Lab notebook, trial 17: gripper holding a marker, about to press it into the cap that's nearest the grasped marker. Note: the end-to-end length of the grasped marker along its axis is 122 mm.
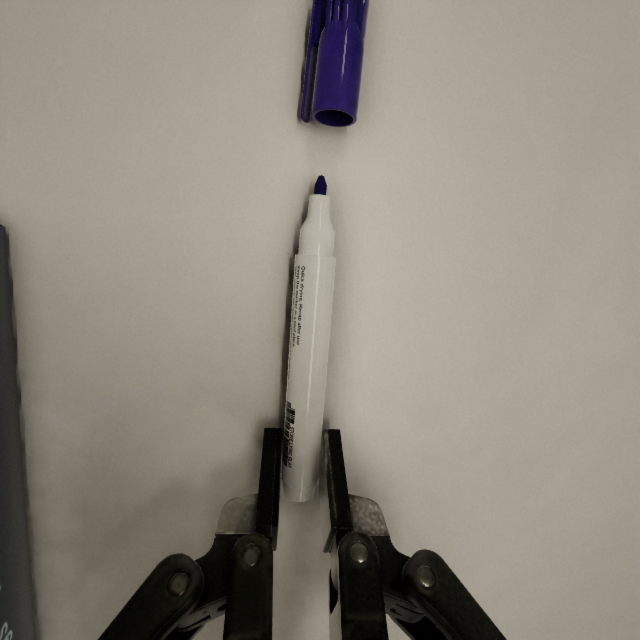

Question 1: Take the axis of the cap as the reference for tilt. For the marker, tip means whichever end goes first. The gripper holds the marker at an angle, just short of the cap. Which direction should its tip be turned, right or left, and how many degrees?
Right, 2 degrees

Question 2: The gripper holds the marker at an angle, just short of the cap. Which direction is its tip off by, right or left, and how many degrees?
Left, 2 degrees

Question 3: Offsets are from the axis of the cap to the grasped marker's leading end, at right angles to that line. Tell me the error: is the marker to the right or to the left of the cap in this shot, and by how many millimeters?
To the left, 2.3 millimeters

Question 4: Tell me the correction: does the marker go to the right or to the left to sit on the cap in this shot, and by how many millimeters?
To the right, 2.3 millimeters

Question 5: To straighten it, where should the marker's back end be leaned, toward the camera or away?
It should be leaned away from the camera.

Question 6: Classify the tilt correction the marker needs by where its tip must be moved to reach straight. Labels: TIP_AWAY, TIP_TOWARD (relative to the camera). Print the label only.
TIP_TOWARD

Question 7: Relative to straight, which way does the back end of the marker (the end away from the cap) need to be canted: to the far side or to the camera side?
Far side
